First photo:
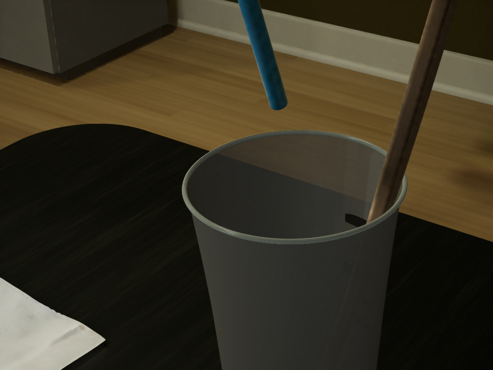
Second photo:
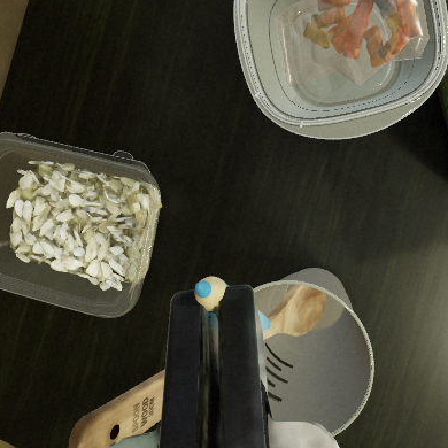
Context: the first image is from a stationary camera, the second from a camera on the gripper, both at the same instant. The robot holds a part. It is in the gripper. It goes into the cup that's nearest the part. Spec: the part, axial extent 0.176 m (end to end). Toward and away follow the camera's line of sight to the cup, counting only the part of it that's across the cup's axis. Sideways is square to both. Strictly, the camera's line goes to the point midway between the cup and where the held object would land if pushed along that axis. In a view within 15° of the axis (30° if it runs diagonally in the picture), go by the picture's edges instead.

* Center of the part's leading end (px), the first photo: [279, 105]
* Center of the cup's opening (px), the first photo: [294, 179]
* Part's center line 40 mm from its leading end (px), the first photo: [254, 20]
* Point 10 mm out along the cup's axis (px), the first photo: [293, 159]
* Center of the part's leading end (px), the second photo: [263, 324]
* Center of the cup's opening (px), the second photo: [291, 362]
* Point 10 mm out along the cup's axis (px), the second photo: [289, 368]
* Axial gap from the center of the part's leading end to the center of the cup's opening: 53.7 mm
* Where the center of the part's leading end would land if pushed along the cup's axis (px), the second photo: [279, 300]
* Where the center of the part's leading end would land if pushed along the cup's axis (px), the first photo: [283, 225]
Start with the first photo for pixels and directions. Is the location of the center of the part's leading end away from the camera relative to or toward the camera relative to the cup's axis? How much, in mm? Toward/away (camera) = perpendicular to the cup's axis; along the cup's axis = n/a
Toward, 37.8 mm
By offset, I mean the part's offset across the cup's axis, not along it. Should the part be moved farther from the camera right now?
Yes
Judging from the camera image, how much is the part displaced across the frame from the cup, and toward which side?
5.1 mm toward the left
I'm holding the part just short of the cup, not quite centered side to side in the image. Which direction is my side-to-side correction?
Rightward.
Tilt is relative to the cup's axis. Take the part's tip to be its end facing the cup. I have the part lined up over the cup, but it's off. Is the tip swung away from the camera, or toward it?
Away from the camera.
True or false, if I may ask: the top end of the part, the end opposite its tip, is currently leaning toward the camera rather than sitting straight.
True
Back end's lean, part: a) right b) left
b
